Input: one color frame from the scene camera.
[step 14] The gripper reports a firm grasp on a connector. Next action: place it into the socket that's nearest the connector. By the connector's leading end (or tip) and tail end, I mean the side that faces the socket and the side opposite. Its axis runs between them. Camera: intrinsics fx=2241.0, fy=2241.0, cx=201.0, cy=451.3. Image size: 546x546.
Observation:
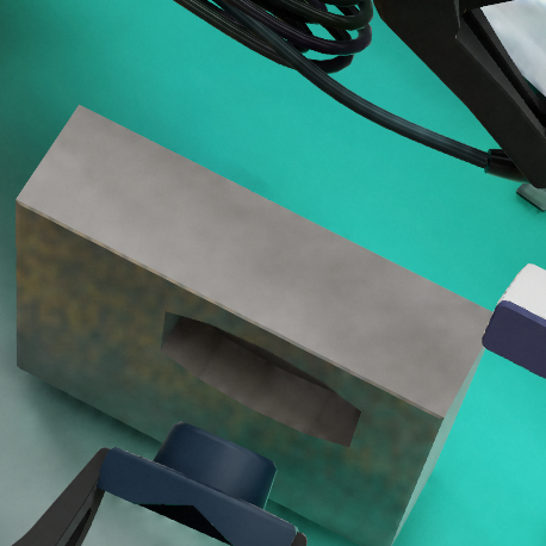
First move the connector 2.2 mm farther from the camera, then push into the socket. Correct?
Not yet. That move goes the wrong way. Swing the connector's tail end 7° left and 21° closer to the camera, pivoting on its leading end. Shift the connector 2.2 mm closer to the camera. Then guide it straight in.
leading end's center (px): (227, 442)
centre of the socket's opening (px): (258, 380)
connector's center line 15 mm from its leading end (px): (203, 496)
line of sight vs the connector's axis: 88°
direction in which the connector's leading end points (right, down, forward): [0.40, -0.91, 0.02]
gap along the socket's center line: 17.9 mm
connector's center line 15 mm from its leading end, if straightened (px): (199, 490)
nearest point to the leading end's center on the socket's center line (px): (225, 436)
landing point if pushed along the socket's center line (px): (260, 385)
